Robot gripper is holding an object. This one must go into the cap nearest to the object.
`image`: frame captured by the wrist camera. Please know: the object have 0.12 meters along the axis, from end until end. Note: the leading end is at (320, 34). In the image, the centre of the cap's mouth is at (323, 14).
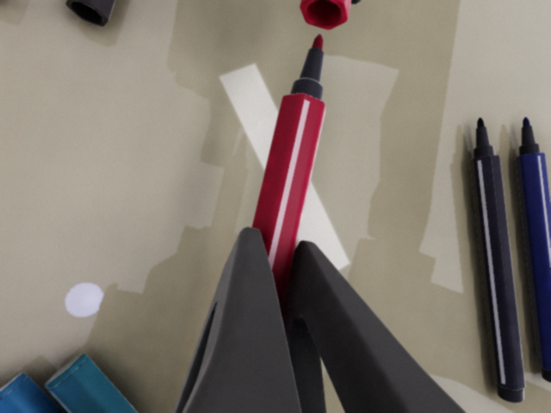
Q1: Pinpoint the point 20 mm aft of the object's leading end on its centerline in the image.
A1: (302, 113)

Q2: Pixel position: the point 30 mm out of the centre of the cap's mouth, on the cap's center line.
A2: (298, 137)

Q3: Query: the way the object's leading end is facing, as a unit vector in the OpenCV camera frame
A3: [0.22, -0.97, 0.10]

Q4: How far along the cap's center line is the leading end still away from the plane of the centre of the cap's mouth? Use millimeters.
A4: 4.0 mm

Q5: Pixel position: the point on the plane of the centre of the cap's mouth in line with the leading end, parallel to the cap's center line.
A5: (323, 18)

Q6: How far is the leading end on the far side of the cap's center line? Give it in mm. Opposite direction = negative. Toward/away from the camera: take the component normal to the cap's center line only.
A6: 1.6

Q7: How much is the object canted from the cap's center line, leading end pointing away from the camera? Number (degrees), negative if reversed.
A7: 0

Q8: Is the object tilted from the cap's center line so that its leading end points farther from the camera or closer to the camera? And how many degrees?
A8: 0°
